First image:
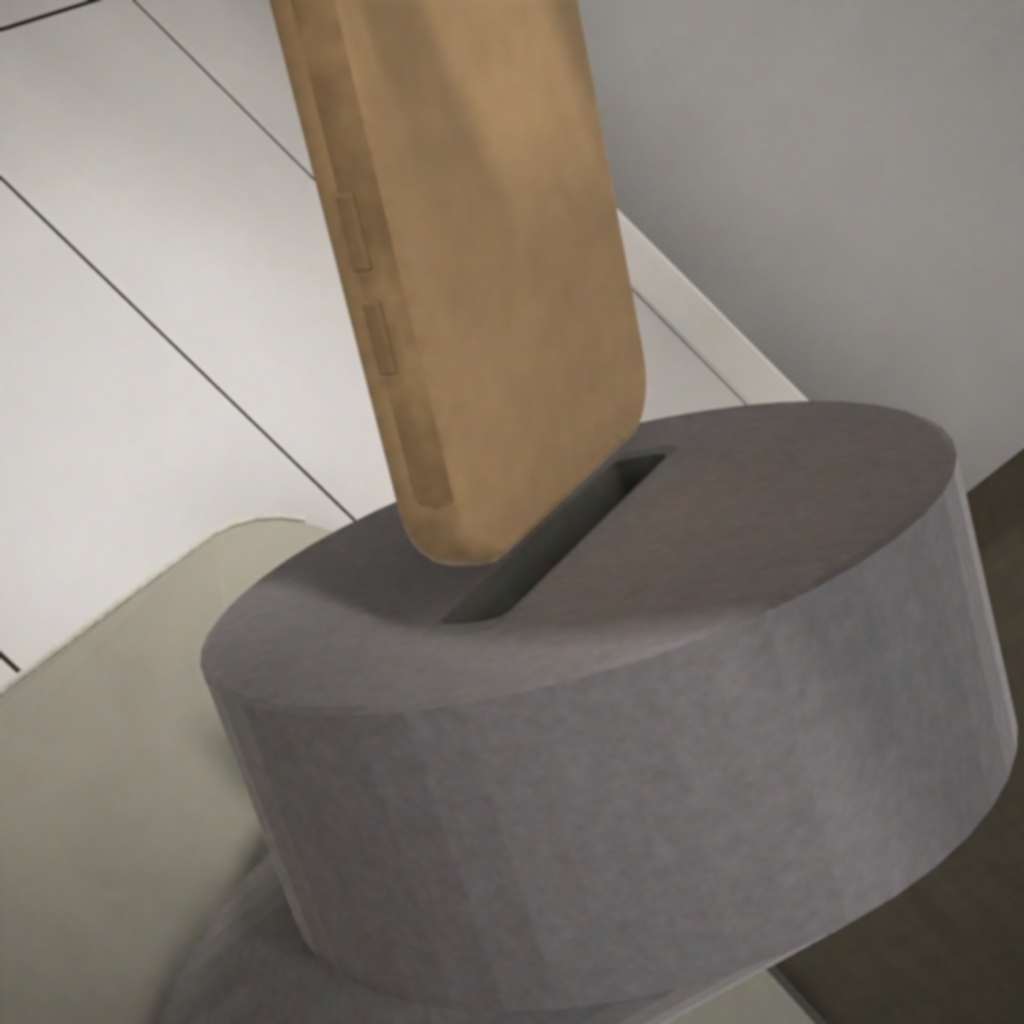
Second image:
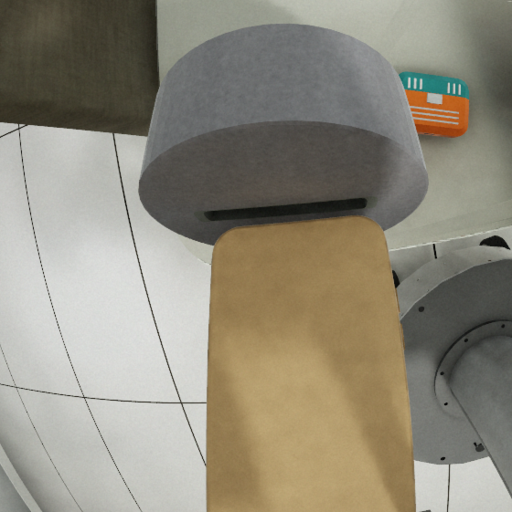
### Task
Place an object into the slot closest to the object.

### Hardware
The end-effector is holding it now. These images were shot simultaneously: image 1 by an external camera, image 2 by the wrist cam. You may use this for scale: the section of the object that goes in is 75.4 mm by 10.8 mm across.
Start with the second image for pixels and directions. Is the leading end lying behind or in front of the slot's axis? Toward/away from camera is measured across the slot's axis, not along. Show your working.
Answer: The second image: leading end at (297, 224), slot at (284, 210)
The first image: leading end at (550, 496), slot at (566, 529)
Let g be the gap along the axis, d the offset away from the second image's camera, and s the offset to the right in the second image
s ≈ 5.6 mm
In the second image it looks 6.4 mm out along the axis: 0.91 g + 0.4 d - 0.01 s = 6.4
In the first image it looks -1.1 mm across the axis (right is positive): -0.81 d - 0.58 s = -1.1
Solving: g = 8.3 mm, d = -2.7 mm
Answer: In front
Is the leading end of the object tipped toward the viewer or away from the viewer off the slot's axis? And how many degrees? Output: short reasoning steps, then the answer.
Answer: If it were straight, the object would be seen about 68° from end-on
It's seen about 62° from end-on
Its back end leans 68 - 62 = 6° toward the viewer, so its leading end points away from the viewer
Answer: Away, 6°
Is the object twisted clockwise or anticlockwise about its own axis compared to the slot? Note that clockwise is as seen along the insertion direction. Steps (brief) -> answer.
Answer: Across its leading end, its midline runs from (230, 230) to (365, 217)
Matched to the slot, that would run from (230, 231) to (365, 216)
So it's rolled about 2° clockwise
Answer: Clockwise
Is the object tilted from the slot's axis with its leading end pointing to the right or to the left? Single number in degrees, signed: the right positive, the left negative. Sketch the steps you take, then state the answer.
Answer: Leading end at (297, 224)
50 mm back along its center line: (303, 335)
If it were straight, that would be at (301, 337)
The difference has a component of 2.4 px to the right
At about 2.53 px/mm, that's 2.4 / 2.53 = 0.9 mm
Its back end leans asin(0.9 / 50) = 1° that way, so its leading end points to the left
Answer: -1
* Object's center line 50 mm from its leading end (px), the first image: (486, 204)
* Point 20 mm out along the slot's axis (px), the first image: (534, 421)
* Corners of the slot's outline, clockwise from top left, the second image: (201, 211), (367, 197), (366, 208), (209, 221)
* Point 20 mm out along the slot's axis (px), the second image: (285, 251)
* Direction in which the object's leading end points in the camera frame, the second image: [-0.02, -0.81, 0.59]
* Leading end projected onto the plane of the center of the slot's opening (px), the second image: (296, 207)
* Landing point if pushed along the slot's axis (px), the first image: (563, 541)
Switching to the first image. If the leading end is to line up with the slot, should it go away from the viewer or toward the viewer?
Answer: Away
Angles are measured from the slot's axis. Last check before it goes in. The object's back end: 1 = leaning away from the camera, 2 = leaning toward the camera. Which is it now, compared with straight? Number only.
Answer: 2
